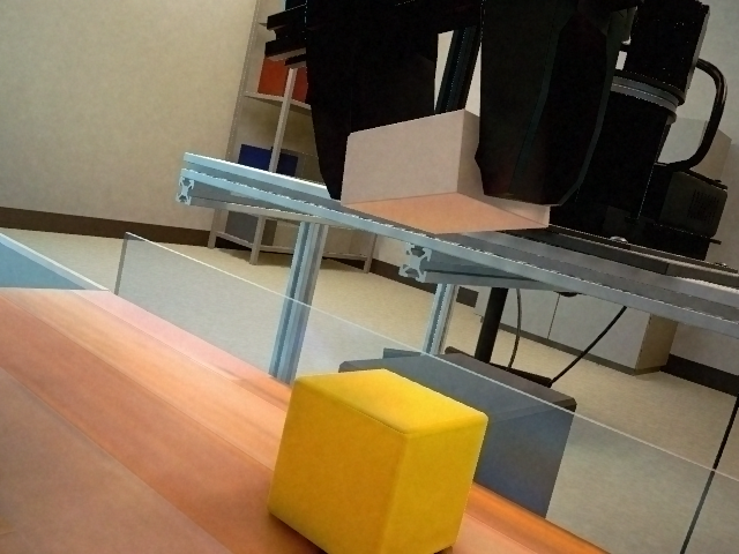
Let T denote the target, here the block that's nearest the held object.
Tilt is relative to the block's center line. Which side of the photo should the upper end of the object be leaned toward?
The right.
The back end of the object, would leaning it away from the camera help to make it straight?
No
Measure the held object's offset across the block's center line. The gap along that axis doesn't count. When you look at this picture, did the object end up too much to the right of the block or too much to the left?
right
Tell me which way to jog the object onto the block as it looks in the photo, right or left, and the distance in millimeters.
Left, 1.4 millimeters
